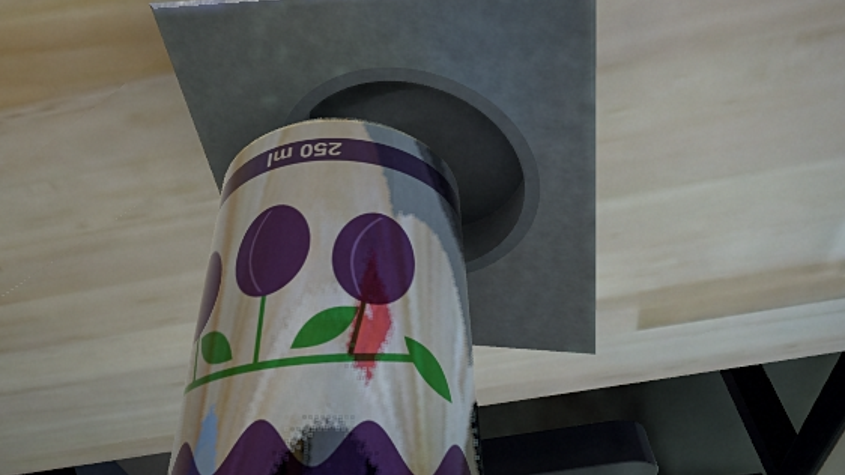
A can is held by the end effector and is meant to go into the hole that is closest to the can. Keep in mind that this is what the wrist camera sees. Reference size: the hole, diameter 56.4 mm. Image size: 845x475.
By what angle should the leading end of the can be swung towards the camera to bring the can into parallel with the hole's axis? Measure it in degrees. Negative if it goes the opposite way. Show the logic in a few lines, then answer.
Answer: If it were straight, the can would be seen about 42° from end-on
It's seen about 50° from end-on
Its back end leans 50 - 42 = 8° farther from the camera, so its leading end points closer to the camera
So: -8

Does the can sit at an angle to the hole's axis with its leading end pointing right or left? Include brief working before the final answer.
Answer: Leading end at [341, 183]
50 mm back along its center line: [331, 392]
If it were straight, that would be at [268, 358]
The difference has a component of 70.6 px right
At about 5.51 px/mm, that's 70.6 / 5.51 = 12.8 mm
Its back end leans asin(12.8 / 50) = 15° that way, so its leading end points left
So: Left
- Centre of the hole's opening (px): [403, 183]
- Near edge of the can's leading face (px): [367, 115]
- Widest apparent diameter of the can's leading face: 202 px
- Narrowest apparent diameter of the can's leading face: 129 px
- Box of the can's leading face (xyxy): [240, 112, 442, 242]
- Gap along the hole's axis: 7.1 mm
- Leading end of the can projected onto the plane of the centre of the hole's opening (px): [349, 165]
